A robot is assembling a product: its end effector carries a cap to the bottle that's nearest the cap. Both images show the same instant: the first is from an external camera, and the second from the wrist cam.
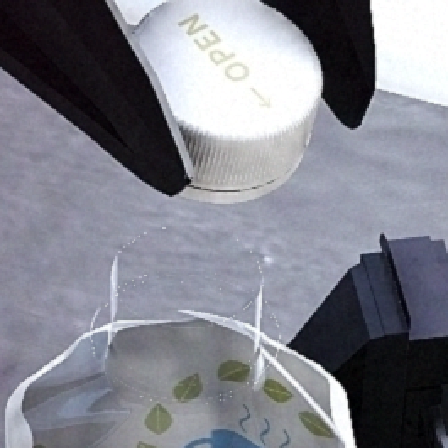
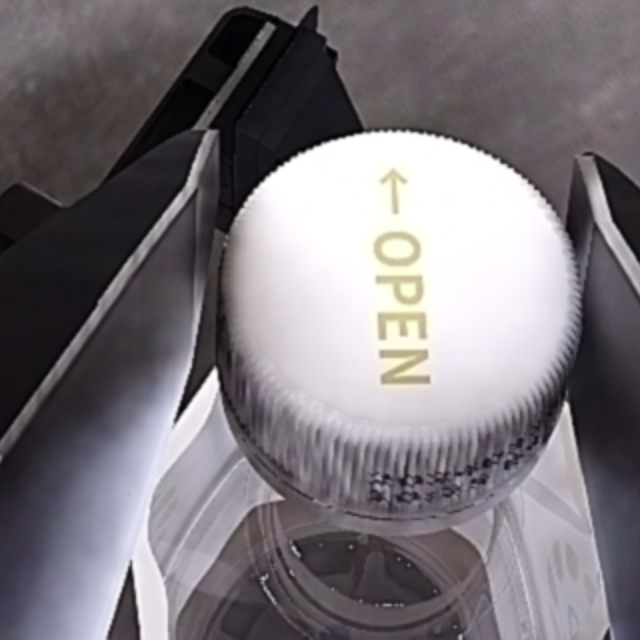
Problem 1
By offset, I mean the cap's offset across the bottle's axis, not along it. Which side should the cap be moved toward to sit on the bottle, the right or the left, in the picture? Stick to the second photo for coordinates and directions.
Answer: right
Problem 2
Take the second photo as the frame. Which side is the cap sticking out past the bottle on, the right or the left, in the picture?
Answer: left
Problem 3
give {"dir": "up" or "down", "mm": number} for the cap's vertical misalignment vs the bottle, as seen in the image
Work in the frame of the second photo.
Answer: {"dir": "up", "mm": 2.2}
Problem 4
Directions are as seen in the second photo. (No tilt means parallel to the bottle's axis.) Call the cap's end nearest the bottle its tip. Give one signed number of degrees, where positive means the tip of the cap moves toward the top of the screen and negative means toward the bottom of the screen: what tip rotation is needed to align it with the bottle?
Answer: 13.7
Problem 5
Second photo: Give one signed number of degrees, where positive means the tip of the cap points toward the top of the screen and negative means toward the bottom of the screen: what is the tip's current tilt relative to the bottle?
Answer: -13.7
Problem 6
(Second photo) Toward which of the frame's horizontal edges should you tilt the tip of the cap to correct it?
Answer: Toward the top edge
